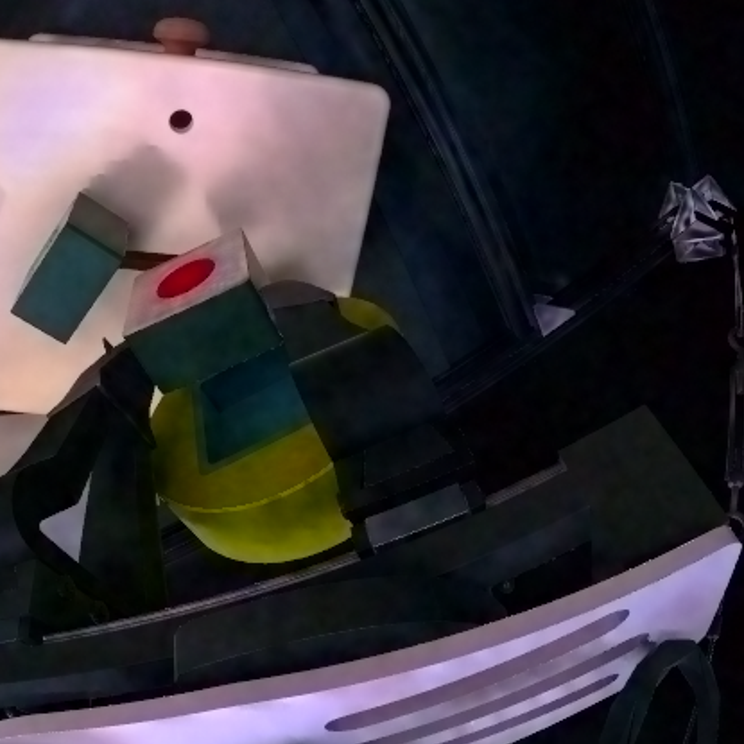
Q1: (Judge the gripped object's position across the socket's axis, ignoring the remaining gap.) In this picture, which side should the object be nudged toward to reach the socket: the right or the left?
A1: It should be nudged toward the right.
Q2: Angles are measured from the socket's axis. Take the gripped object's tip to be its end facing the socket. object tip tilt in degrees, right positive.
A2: -3
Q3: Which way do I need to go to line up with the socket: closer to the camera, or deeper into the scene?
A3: Closer to the camera.
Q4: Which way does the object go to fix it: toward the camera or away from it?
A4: Toward the camera, 16.0 mm.
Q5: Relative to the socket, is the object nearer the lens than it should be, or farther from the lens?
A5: Farther
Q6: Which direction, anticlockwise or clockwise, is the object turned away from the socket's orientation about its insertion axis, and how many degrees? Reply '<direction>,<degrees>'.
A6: clockwise,4
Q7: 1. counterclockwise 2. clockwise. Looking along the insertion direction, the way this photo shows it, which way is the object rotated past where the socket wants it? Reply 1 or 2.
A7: 2
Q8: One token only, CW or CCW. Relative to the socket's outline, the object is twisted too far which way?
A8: CW
